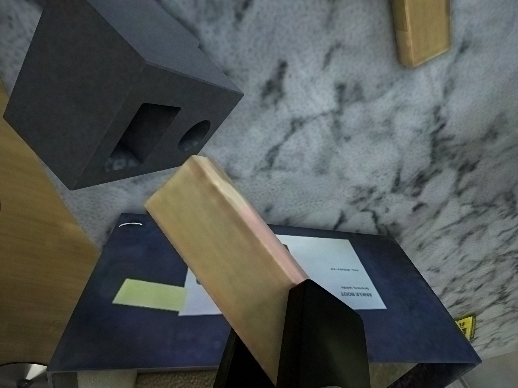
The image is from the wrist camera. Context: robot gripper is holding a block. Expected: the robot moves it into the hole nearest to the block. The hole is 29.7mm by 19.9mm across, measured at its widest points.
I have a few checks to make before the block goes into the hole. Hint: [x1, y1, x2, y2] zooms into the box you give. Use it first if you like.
[10, 30, 310, 330]
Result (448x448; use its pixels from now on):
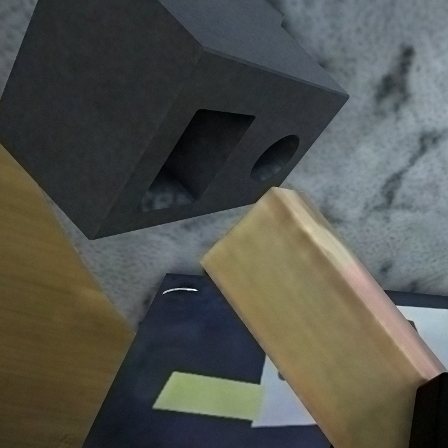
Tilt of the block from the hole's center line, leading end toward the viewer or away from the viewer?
Away
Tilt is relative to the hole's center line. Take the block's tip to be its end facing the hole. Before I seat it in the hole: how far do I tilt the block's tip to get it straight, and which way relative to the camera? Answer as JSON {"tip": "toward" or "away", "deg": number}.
{"tip": "toward", "deg": 5}
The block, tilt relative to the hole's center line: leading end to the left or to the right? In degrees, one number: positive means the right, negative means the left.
6
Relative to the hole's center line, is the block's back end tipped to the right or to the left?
Left
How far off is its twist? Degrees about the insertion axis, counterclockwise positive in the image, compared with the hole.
-8
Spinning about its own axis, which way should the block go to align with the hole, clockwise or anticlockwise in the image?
It should go anticlockwise.
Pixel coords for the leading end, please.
[253, 224]
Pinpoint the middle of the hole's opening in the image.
[197, 162]
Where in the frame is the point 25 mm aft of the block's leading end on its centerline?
[319, 311]
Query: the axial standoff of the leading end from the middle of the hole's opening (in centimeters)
1.96
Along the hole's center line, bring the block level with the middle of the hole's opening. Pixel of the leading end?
[195, 163]
